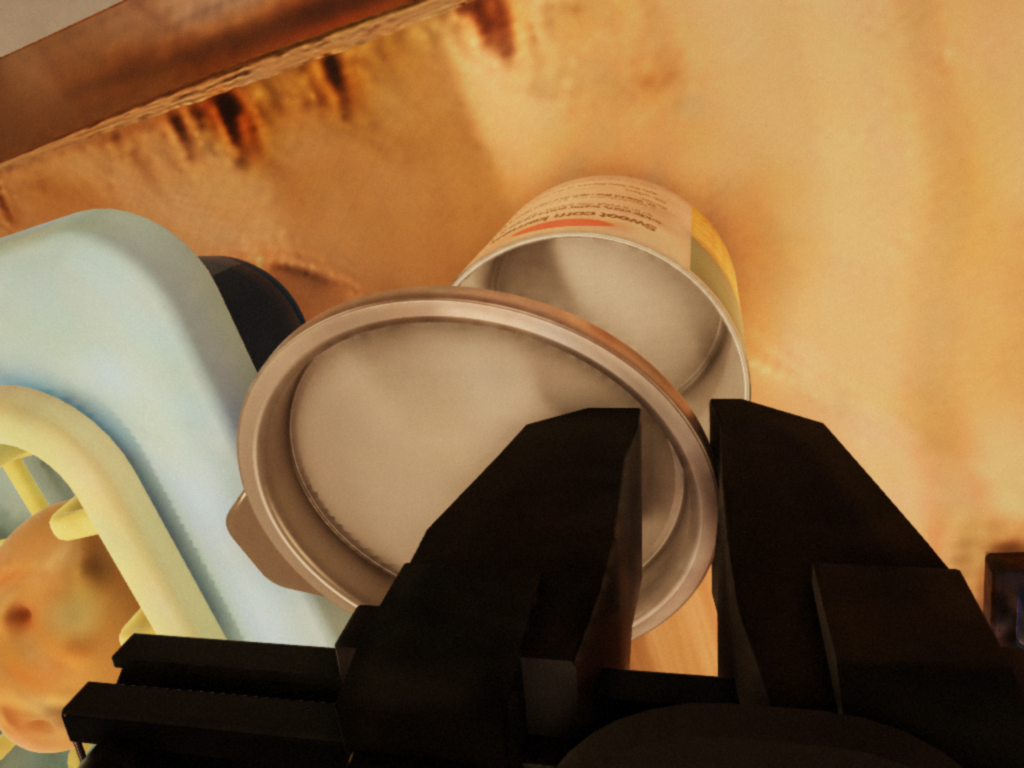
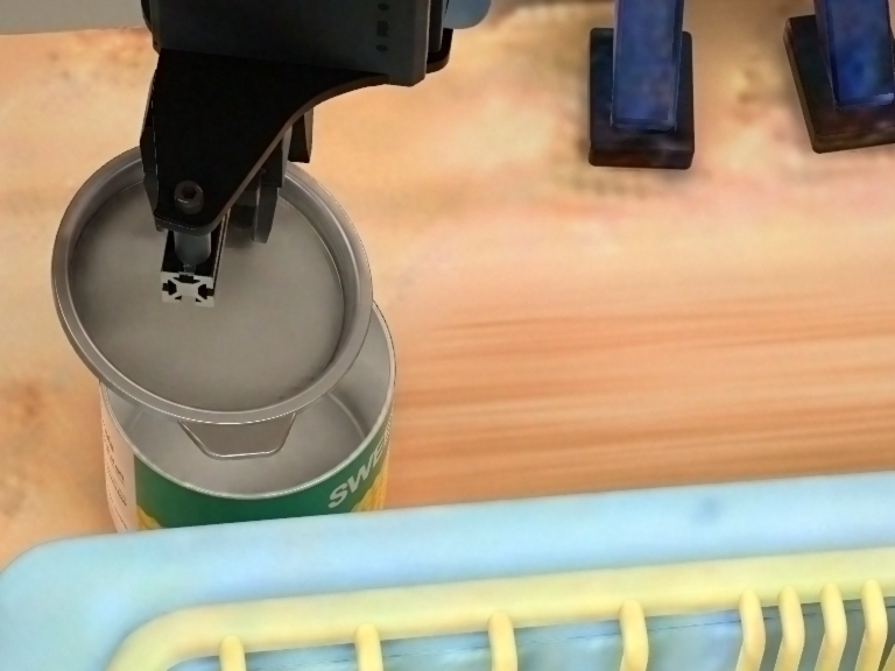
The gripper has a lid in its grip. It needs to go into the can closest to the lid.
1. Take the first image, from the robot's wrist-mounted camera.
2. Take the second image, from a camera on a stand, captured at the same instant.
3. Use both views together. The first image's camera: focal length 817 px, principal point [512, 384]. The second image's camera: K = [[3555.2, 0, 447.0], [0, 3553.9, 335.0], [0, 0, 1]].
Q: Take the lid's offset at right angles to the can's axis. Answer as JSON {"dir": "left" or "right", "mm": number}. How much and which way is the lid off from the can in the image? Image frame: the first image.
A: {"dir": "left", "mm": 10}
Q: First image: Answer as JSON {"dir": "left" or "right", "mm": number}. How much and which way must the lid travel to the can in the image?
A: {"dir": "right", "mm": 10}
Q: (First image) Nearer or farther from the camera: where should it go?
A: farther
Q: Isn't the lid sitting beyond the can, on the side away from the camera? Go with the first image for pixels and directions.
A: No
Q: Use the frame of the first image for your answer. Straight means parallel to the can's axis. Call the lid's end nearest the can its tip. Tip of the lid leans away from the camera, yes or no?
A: No
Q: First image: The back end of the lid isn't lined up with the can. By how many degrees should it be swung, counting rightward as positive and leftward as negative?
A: -5°
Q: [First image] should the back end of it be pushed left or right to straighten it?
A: left
